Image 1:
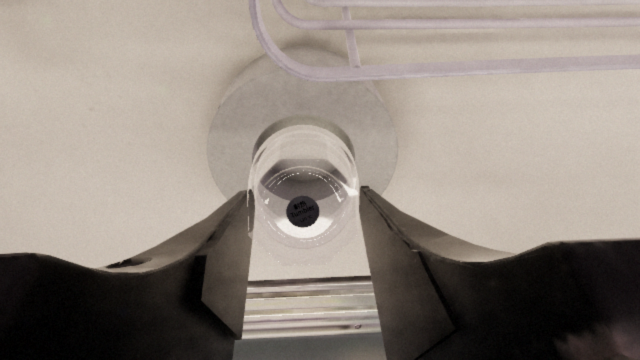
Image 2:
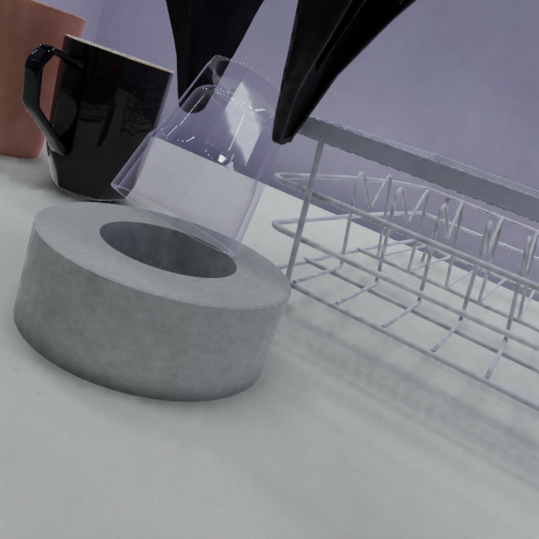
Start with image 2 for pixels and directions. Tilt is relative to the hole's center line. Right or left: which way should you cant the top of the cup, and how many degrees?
Left, 13 degrees
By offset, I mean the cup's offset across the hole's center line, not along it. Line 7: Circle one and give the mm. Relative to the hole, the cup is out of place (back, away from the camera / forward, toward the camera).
Forward, toward the camera, 2 mm
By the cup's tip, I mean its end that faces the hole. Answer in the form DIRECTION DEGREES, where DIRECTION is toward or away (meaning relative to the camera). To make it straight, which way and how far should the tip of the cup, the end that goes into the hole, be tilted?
away 20
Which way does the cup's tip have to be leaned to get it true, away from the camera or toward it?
Away
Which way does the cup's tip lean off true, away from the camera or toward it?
Toward
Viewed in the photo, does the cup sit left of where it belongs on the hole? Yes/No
Yes
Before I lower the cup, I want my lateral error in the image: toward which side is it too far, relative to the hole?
The left.
